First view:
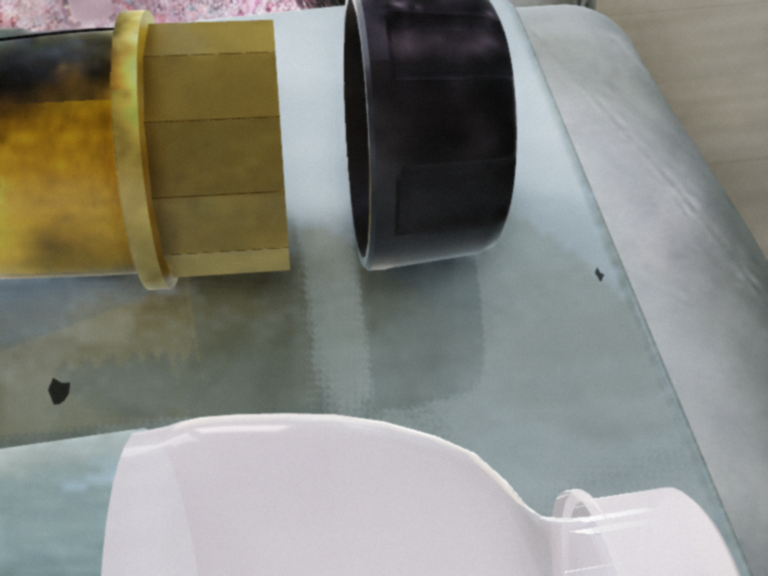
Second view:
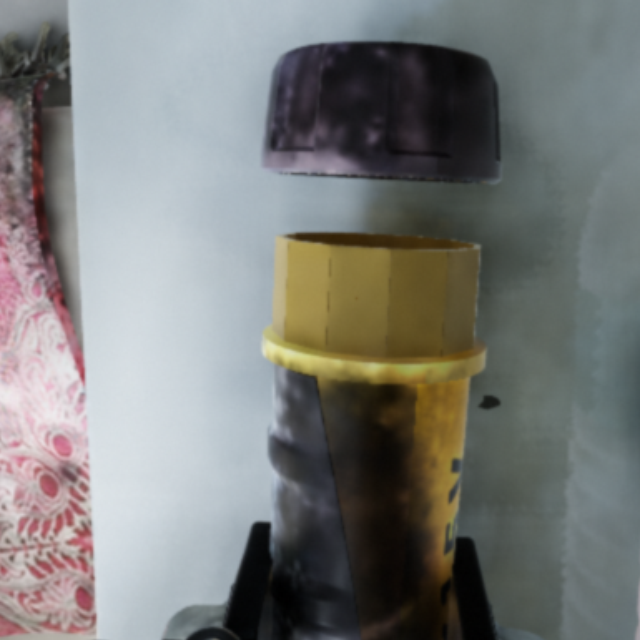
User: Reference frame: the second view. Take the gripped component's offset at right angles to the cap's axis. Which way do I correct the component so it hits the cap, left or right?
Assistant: left
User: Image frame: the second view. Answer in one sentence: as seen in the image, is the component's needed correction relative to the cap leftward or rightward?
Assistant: Its needed correction is leftward.
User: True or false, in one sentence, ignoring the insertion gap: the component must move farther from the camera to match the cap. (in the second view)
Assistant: False, it must not move farther from the camera.
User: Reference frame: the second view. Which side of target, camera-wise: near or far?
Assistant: Far.
